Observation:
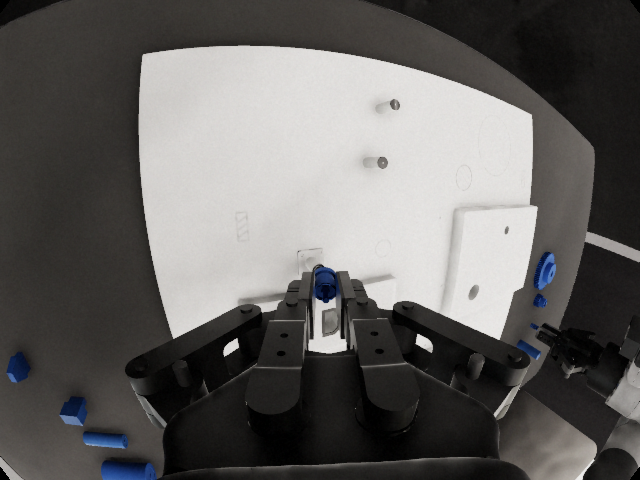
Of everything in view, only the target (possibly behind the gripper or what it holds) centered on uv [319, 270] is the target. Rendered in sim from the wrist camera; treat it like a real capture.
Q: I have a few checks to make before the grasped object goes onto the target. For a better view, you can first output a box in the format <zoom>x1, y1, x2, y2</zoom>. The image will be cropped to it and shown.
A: <zoom>280, 230, 380, 330</zoom>
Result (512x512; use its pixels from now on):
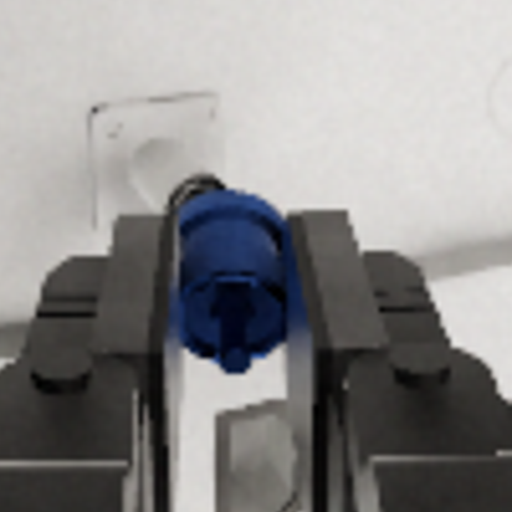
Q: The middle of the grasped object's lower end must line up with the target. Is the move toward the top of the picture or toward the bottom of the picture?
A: Up
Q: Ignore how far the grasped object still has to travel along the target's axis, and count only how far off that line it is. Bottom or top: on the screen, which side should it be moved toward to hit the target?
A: top
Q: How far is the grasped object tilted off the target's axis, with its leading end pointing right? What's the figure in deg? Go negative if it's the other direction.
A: 19
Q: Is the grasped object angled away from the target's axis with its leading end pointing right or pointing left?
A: Right
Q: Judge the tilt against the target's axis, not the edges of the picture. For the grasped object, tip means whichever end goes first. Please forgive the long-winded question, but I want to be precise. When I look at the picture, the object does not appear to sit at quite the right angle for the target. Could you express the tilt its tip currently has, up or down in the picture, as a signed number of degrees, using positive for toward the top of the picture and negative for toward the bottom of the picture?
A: +13°
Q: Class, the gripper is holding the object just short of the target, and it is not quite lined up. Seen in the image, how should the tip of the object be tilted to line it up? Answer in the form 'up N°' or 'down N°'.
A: down 13°
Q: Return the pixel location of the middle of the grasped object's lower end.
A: (228, 238)
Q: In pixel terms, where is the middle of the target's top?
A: (200, 209)
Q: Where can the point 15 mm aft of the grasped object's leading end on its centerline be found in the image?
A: (231, 319)
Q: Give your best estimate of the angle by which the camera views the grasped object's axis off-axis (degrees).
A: 36
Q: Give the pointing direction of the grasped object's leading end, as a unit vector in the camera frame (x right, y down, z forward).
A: [-0.01, -0.48, 0.88]
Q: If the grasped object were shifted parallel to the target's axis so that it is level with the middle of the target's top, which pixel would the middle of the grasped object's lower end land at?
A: (216, 225)
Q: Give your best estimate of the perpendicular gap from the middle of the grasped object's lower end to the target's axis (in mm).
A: 3.1
